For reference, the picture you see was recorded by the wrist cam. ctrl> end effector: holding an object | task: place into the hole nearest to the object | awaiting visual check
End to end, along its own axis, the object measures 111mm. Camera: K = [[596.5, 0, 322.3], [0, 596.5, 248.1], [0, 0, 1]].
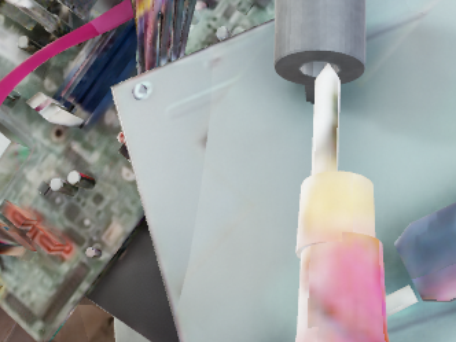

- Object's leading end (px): (328, 62)
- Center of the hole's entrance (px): (319, 69)
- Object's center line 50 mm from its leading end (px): (322, 272)
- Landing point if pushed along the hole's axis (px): (328, 53)
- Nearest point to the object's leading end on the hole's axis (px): (319, 78)
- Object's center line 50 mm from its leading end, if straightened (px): (325, 282)
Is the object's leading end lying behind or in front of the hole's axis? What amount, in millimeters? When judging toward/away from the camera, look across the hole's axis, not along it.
In front, 9.2 mm
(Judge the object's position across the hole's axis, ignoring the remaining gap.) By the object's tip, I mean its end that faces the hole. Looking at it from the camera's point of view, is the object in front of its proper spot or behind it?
front
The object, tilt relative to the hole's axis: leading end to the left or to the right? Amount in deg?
Right, 1°
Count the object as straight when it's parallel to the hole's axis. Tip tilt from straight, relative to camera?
14° away from the camera.
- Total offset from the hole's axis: 9.4 mm
